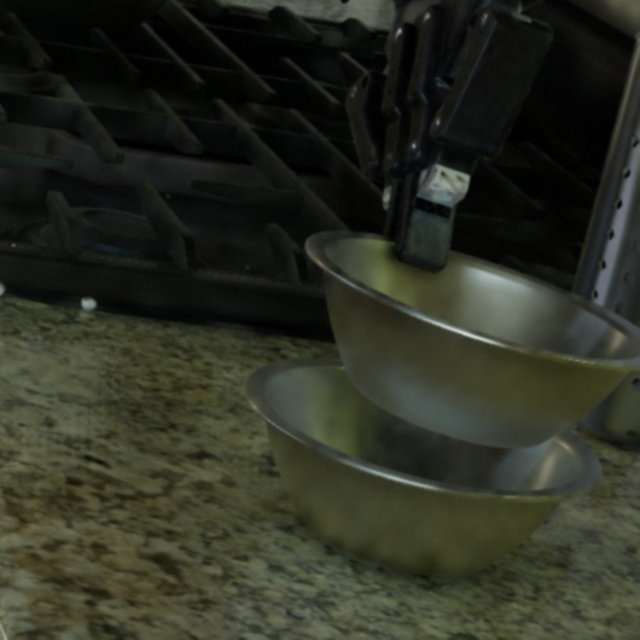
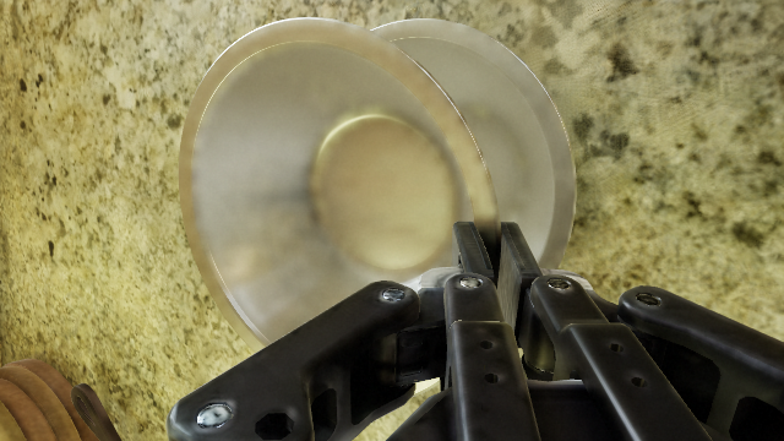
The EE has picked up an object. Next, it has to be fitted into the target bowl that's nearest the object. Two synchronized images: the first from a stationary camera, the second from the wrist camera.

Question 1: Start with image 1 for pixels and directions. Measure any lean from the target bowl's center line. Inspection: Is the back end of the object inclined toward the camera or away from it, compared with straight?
The back end is inclined 3° away from the camera.
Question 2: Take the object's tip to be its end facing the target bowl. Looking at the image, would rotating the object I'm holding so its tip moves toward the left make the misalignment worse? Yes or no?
Yes
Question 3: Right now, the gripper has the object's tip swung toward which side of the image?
Left
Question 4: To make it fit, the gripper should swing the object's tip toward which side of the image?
Right
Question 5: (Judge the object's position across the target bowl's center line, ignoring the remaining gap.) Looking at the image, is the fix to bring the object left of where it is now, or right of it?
The fix is to bring it left.
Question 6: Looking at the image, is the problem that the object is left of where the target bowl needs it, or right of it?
It's right of it.
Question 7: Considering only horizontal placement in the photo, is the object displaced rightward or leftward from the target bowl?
It's displaced rightward.
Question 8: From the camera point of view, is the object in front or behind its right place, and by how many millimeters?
In front, 5.6 mm
